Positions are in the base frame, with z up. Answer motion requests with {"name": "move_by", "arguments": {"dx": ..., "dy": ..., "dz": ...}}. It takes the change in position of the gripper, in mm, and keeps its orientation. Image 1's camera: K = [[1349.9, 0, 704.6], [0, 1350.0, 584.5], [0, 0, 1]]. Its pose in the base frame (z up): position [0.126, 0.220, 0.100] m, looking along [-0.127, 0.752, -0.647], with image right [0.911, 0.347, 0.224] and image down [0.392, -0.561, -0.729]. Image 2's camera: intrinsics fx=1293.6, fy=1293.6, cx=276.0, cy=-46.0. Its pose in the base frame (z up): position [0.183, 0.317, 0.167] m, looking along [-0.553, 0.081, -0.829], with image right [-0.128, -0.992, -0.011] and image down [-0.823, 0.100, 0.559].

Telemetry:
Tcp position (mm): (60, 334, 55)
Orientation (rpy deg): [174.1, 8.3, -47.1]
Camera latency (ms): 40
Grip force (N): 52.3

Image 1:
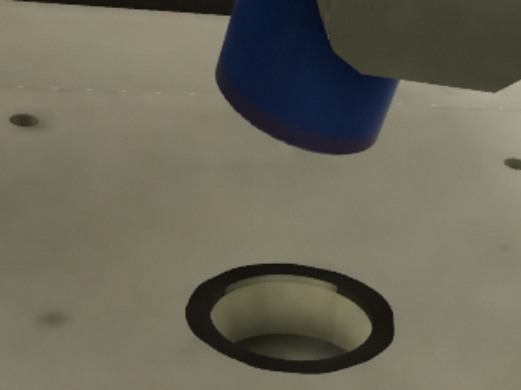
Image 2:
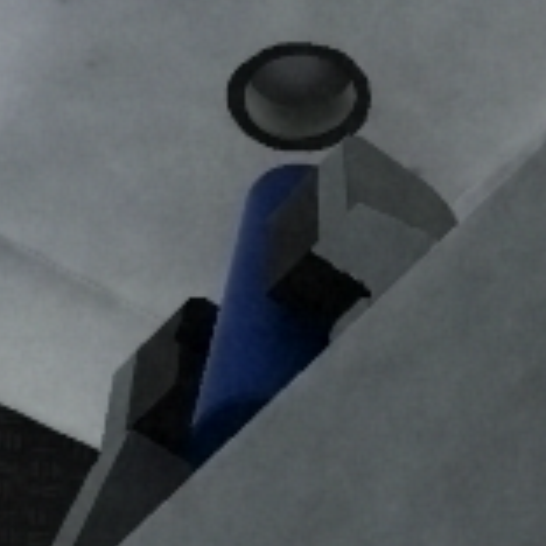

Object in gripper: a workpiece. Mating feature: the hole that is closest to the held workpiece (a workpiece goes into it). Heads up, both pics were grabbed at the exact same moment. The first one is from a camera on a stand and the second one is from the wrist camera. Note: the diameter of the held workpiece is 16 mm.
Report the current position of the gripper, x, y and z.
(60, 334, 55)
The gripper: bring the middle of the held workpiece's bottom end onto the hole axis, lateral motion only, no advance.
{"name": "move_by", "arguments": {"dx": 0, "dy": 0, "dz": 0}}
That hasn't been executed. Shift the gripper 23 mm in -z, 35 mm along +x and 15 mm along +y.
{"name": "move_by", "arguments": {"dx": 35, "dy": 15, "dz": -23}}
